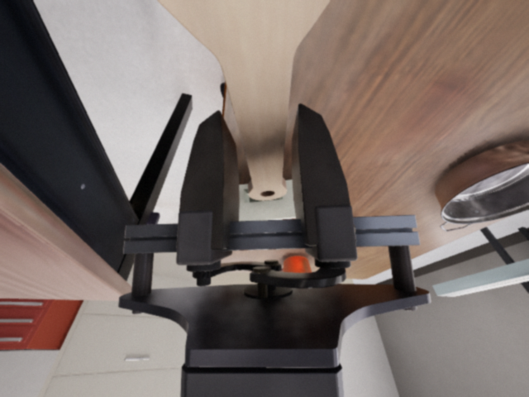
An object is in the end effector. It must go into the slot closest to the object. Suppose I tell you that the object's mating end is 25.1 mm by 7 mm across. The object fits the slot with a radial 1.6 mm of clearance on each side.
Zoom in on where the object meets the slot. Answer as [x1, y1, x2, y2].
[180, 80, 330, 230]
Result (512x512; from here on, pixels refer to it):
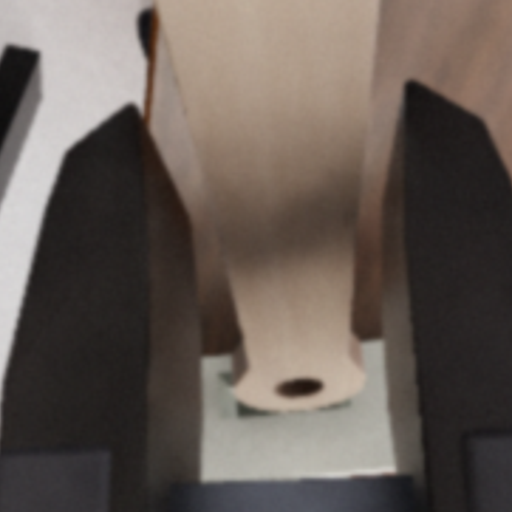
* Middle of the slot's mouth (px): (283, 389)
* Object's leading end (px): (300, 395)
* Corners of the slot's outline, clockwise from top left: (216, 373), (346, 360), (351, 407), (220, 419)
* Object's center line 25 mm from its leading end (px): (296, 343)
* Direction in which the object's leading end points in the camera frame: [0.05, 0.34, 0.94]
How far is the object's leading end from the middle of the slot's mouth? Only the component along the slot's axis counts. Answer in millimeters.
Hard to tell when looking along the axis: probably 0 to 15 mm. A look from the side would help.
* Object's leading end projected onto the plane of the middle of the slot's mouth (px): (300, 398)
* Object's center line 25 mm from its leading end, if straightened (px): (298, 376)
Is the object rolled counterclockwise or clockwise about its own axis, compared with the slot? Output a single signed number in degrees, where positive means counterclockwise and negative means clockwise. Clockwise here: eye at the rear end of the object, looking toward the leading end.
0
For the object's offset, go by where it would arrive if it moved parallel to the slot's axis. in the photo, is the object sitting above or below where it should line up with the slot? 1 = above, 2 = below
2
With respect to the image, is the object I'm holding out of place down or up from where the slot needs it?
down
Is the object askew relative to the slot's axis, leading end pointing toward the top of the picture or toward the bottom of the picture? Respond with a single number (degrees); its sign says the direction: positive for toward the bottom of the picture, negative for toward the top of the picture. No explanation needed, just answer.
+13
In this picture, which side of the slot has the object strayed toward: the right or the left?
It has strayed toward the right.
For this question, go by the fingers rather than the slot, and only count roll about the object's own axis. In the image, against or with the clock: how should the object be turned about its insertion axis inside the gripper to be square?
with the clock
